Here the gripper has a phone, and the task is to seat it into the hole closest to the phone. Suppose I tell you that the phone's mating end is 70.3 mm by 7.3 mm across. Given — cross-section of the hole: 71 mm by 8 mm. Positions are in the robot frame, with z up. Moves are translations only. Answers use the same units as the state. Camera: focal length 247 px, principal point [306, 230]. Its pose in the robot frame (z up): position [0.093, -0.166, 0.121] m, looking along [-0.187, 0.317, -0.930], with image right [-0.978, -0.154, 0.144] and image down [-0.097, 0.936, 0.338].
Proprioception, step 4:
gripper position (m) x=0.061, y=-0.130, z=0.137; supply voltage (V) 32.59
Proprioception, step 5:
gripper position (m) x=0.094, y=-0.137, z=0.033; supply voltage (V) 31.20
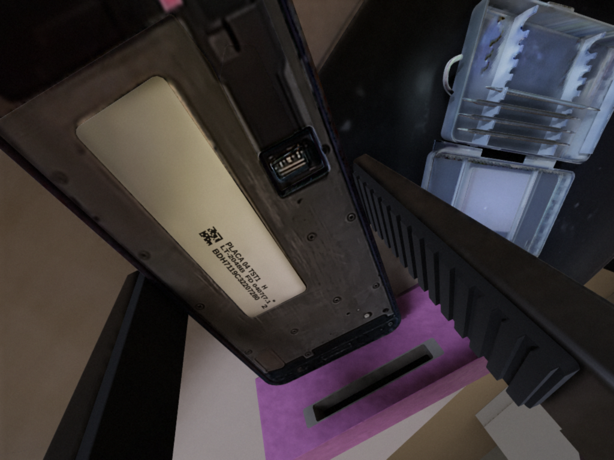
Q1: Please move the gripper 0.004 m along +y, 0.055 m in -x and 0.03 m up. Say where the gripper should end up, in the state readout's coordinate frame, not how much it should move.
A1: x=0.039, y=-0.133, z=0.063
